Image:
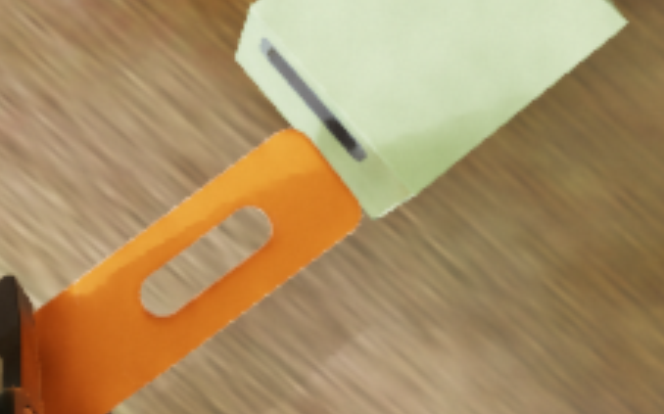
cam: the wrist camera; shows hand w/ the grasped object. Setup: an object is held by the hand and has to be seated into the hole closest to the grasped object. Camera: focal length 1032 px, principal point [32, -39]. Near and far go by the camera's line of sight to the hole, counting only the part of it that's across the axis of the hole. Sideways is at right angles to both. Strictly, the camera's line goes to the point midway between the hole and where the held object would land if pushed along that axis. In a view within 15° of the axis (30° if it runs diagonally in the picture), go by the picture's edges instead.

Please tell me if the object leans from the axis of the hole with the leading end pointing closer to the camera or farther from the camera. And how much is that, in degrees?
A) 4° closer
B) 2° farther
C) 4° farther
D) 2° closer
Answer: A
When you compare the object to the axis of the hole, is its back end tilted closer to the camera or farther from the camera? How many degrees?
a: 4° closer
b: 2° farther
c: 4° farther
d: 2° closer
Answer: c
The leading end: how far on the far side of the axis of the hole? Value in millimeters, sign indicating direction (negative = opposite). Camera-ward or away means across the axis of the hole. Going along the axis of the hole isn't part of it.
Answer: -2.2
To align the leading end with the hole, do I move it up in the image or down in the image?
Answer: up
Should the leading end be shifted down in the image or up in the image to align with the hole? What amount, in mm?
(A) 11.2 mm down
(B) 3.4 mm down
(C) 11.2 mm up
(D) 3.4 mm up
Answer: C
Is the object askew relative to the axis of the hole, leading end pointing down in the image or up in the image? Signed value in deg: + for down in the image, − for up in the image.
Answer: 1
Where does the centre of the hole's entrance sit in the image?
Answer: [310, 99]
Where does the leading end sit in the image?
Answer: [331, 167]
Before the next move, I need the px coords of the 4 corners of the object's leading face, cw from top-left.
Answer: [294, 125], [300, 122], [370, 211], [362, 211]
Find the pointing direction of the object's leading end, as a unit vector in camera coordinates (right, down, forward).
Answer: [0.81, -0.58, 0.06]
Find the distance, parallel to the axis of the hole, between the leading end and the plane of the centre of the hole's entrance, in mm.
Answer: 5.6 mm
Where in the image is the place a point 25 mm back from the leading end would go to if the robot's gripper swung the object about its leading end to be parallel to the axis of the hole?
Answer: [218, 256]
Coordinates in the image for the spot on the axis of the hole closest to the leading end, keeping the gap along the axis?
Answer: [286, 118]
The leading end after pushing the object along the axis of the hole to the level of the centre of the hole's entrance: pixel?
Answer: [356, 147]
